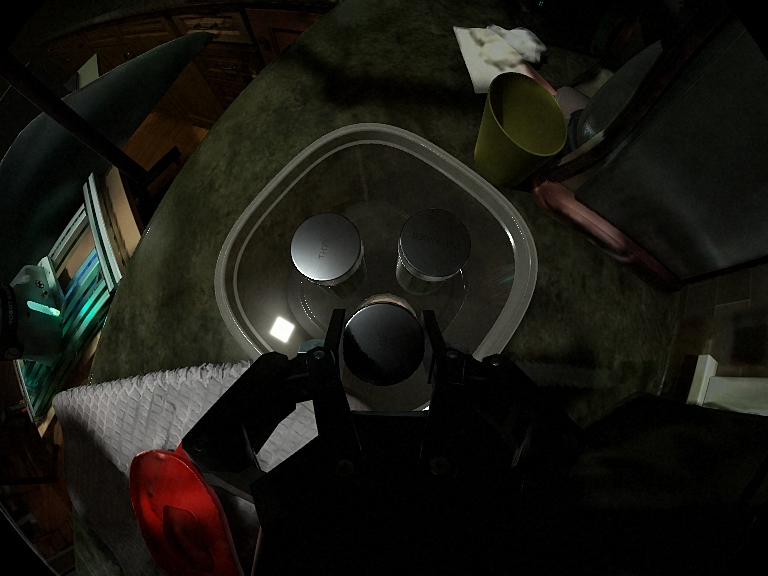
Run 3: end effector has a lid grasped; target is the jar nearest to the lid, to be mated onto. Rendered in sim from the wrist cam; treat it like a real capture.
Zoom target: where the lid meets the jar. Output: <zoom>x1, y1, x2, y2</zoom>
<zoom>310, 270, 460, 420</zoom>
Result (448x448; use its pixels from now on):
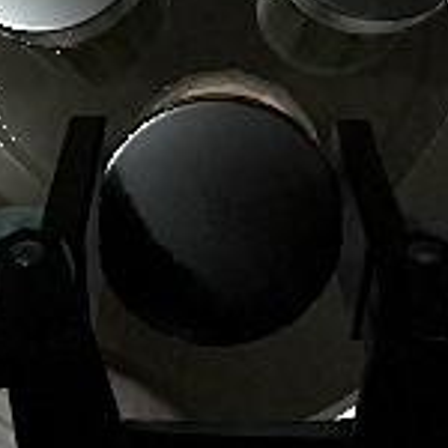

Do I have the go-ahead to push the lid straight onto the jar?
No. Swing the lid's upper end 7° up in the image, pivoting on its leading end. Shift the lid 0.9 mm right and 9.0 mm up in the image. Then push it straight on.
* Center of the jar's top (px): (223, 166)
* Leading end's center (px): (218, 213)
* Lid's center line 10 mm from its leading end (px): (217, 221)
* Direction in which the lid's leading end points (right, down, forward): [0.01, 0.04, 1.00]

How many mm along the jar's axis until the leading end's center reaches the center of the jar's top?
Hard to tell when looking along the axis: roughly 0 to 17 mm. A side view would settle it.
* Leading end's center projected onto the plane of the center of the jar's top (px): (218, 213)
